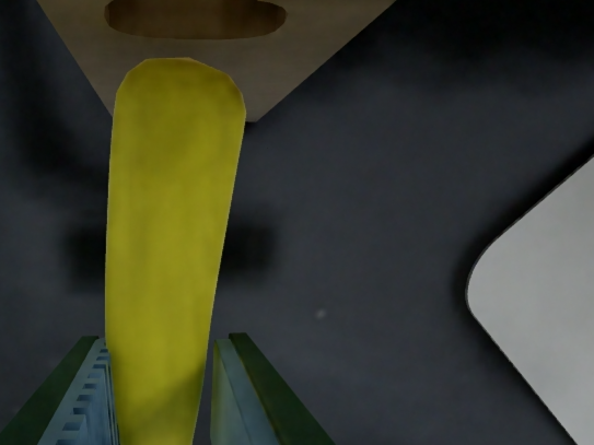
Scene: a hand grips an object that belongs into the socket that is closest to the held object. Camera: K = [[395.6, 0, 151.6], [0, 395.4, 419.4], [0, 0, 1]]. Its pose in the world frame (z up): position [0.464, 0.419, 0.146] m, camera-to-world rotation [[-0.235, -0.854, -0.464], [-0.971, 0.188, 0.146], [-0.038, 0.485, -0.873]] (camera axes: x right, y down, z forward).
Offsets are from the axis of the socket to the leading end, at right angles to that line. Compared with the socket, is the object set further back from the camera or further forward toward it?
Further back
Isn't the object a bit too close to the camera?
No
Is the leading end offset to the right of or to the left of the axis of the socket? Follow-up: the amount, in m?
left, 0.002 m
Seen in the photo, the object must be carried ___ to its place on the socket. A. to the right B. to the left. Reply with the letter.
A
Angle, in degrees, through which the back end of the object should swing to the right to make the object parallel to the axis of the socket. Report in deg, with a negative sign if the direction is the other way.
1
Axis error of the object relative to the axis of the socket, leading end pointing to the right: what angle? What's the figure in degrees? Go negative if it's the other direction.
1
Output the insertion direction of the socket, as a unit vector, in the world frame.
[0.97, -0.25, 0.00]
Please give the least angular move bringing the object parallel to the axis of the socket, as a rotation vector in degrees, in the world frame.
[0, 0, 1]
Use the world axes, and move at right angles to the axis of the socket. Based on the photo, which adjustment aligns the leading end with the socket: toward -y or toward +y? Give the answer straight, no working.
-y
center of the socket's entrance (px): (194, 19)
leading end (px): (177, 56)
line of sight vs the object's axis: 76°
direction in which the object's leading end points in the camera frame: [0.04, -0.87, -0.49]
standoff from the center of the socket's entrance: 0.003 m
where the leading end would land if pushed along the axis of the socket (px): (178, 25)
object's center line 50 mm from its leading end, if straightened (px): (164, 385)
